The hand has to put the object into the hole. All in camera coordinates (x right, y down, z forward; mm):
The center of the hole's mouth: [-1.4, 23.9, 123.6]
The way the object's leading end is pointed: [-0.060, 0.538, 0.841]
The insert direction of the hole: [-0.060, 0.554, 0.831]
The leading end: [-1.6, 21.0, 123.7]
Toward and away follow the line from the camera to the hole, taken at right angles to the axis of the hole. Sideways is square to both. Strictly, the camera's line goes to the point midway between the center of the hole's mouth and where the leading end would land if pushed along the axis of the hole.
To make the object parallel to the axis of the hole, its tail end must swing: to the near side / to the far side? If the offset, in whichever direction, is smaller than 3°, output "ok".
ok
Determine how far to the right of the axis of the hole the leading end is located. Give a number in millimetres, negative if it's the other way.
-0.5
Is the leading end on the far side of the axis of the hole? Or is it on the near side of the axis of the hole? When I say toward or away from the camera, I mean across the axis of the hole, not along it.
far side
